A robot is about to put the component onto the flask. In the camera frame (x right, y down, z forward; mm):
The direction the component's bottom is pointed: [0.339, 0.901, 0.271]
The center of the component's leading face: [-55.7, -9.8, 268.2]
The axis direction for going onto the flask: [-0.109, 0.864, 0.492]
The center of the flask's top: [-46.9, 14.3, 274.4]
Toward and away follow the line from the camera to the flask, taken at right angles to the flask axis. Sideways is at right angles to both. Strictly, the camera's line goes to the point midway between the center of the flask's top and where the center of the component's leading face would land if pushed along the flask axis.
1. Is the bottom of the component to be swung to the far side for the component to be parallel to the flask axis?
Yes
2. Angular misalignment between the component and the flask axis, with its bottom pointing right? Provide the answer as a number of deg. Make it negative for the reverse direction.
24
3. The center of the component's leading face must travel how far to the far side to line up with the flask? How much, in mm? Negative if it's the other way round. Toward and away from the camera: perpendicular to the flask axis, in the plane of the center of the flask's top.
-8.2
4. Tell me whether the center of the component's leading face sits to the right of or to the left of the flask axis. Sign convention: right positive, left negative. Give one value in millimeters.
-10.2
